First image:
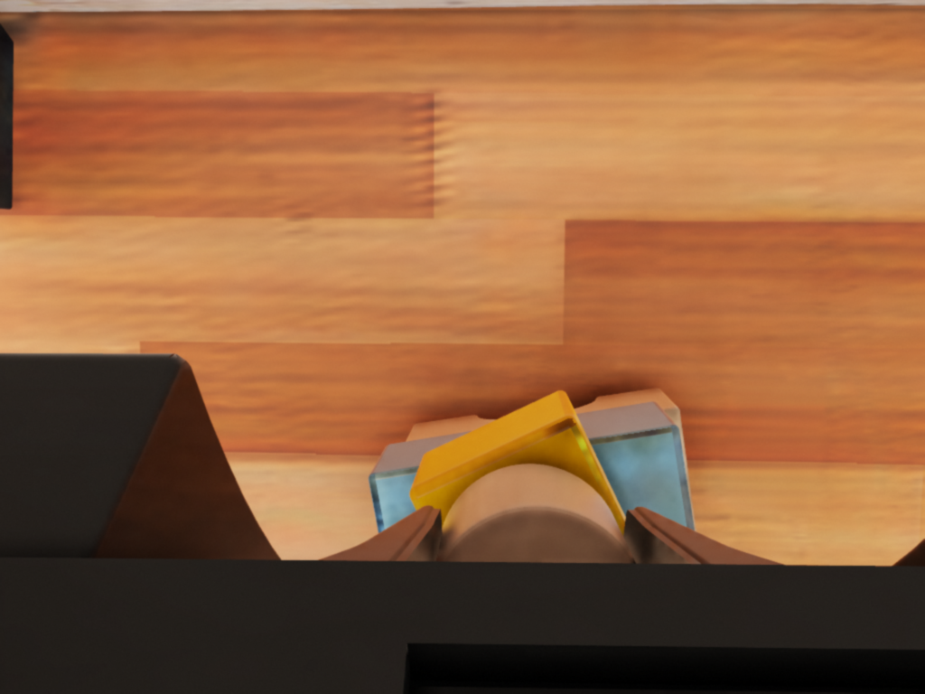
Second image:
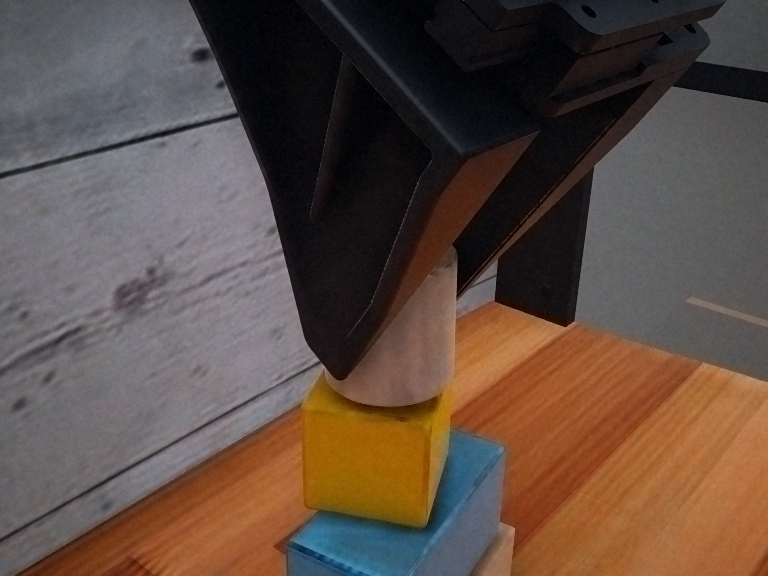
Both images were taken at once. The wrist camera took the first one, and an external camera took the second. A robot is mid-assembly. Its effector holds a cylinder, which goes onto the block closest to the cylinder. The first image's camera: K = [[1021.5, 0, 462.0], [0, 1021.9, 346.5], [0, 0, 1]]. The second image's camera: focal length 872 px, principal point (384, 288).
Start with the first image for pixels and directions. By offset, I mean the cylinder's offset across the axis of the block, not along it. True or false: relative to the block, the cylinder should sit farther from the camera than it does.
False
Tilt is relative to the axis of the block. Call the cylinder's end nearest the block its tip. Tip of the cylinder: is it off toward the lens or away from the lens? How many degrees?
Away from the lens, 2°
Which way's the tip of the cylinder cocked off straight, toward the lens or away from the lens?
Away
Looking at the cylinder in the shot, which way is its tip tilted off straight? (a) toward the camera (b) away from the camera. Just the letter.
b
